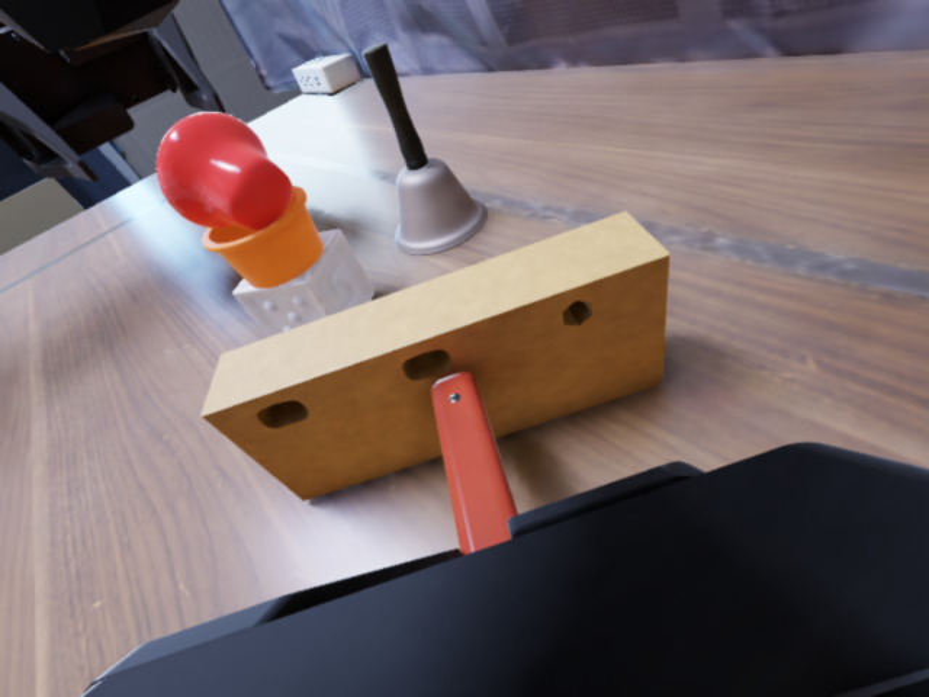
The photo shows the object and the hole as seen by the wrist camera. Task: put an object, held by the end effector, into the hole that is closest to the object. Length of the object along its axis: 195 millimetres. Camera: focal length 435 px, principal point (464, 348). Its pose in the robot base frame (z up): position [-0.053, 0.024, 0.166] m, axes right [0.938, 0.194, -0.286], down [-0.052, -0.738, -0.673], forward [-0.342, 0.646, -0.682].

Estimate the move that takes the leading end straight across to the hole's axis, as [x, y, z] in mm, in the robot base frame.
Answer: [-5.8, -2.4, 9.9]
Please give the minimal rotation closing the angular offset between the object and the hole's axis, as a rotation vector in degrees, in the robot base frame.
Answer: [3, 1, -1]
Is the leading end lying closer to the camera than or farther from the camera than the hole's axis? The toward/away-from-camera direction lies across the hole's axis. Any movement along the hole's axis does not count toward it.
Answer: Farther
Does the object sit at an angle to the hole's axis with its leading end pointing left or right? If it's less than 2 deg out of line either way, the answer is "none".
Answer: none
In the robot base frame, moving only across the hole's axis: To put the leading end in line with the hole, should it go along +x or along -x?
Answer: -x
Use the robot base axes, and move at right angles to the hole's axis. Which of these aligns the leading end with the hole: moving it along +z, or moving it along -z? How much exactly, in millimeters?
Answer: 9.9 mm +z
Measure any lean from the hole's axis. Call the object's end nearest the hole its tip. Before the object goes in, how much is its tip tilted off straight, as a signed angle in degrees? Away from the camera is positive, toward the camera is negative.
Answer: +4°
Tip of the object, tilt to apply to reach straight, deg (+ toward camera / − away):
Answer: 4°
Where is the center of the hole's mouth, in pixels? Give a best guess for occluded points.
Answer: (427, 365)
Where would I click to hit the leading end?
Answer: (452, 381)
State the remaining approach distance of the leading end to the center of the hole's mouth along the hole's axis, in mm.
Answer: 2.6 mm
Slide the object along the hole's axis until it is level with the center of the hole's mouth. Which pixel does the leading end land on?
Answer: (451, 376)
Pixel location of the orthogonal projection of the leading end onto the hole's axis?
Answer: (428, 370)
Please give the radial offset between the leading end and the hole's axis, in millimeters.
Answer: 11.7
